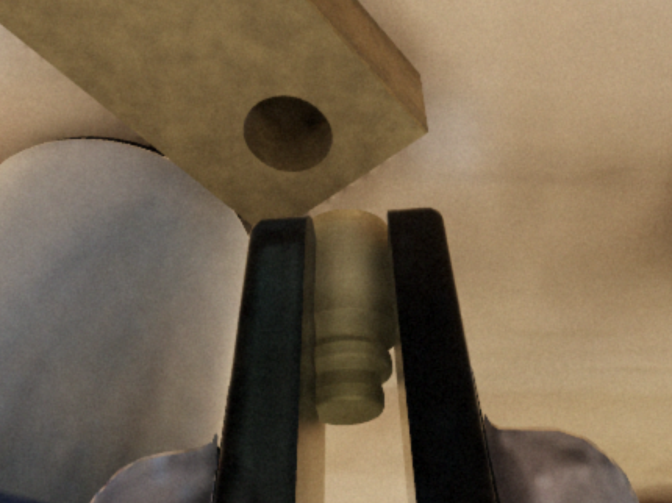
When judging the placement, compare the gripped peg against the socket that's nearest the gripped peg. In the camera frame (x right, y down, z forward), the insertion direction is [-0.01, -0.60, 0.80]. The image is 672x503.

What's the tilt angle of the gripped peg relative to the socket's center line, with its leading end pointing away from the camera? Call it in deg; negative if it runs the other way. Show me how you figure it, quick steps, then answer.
Leading end at (345, 236)
20 mm back along its center line: (349, 372)
If it were straight, that would be at (339, 354)
The difference has a component of 19.8 px further from the camera
At about 5.35 px/mm, that's 19.8 / 5.35 = 3.7 mm
Its rear end leans asin(3.7 / 20) = 11° that way, so its leading end points nearer to the camera
So: -11

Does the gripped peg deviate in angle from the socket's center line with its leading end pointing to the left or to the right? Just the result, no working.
left

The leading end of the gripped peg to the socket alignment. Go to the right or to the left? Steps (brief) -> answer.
Leading end at (345, 236), socket at (288, 135)
Gap along the axis ≈ 25.3 mm
Pushed straight in, it lands at (350, 138)
Its miss has a component of 61.9 px to the right
Scale that way ≈ 5.8 px/mm
Offset = 61.9 / 5.8 = 10.7 mm
So: left
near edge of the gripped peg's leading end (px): (352, 205)
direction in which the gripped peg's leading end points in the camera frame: [-0.06, -0.75, 0.66]
